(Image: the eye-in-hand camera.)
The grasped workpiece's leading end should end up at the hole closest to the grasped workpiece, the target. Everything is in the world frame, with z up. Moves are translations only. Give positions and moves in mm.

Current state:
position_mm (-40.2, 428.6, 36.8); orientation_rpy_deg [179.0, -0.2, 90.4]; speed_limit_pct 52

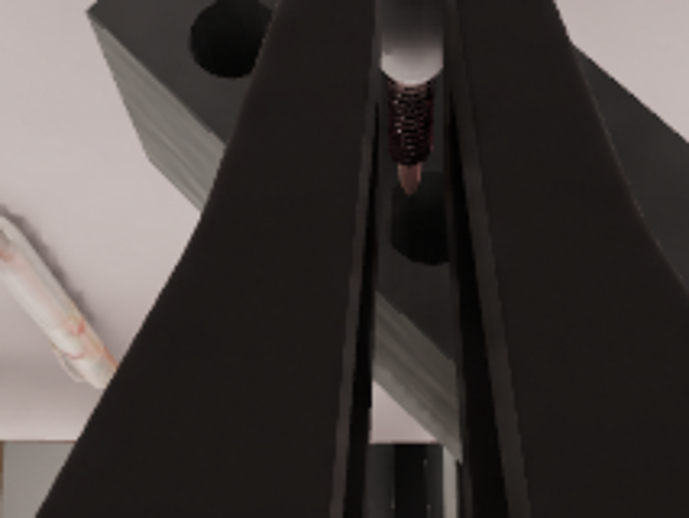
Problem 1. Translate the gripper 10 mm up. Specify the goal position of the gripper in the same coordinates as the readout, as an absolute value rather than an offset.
(-40.2, 428.6, 46.8)
